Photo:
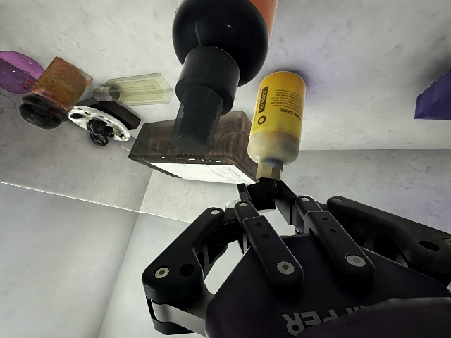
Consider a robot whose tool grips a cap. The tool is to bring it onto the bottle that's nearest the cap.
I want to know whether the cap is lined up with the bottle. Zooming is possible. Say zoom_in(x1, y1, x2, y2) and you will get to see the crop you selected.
zoom_in(200, 140, 300, 240)
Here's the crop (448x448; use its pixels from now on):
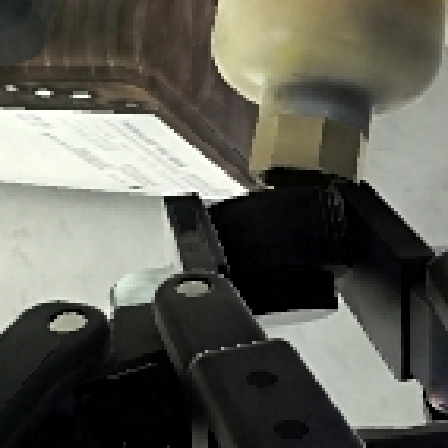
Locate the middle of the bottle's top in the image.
(304, 182)
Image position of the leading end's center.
(267, 208)
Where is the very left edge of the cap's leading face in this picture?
(195, 218)
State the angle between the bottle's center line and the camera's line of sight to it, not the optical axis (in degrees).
74
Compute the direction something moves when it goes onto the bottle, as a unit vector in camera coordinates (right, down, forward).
[0.20, -0.93, 0.30]
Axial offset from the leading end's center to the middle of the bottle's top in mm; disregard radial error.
8.0 mm
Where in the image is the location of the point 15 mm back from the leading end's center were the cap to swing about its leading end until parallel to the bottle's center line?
(255, 287)
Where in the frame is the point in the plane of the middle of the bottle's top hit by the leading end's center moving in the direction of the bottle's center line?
(273, 168)
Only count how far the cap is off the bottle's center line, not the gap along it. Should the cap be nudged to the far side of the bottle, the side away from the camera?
Yes
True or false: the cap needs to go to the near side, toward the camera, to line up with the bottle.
False
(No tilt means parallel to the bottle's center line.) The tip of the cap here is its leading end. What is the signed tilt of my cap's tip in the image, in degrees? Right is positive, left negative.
-18°
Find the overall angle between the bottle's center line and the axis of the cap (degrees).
18
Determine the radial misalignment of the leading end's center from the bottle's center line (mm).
8.8
